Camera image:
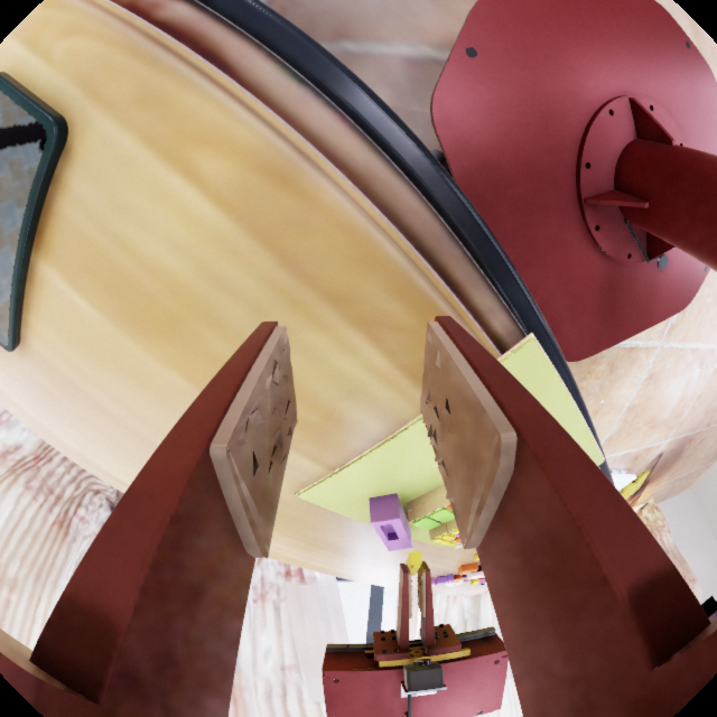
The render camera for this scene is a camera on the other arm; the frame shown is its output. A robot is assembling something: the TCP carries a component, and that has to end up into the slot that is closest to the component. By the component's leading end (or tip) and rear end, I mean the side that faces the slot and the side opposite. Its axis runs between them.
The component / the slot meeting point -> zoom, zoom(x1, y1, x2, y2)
zoom(350, 470, 470, 590)
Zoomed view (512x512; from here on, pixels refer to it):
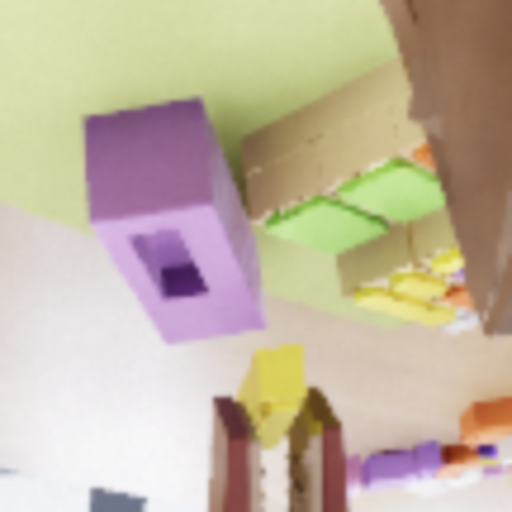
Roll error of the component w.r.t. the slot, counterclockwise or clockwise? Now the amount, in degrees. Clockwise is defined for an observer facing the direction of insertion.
15° clockwise
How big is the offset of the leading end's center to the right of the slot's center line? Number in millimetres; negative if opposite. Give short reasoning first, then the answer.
Leading end at [266, 373], slot at [170, 266]
Gap along the axis ≈ 18.1 mm
Pushed straight in, it lands at [255, 285]
Its miss has a component of 82.6 px right
Scale that way ≈ 5.48 px/mm
Offset = 82.6 / 5.48 = 15.1 mm
Answer: +15.1
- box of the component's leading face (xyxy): [235, 345, 300, 398]
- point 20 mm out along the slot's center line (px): [179, 368]
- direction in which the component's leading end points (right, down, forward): [-0.03, -0.62, 0.79]
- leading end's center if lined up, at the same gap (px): [178, 359]
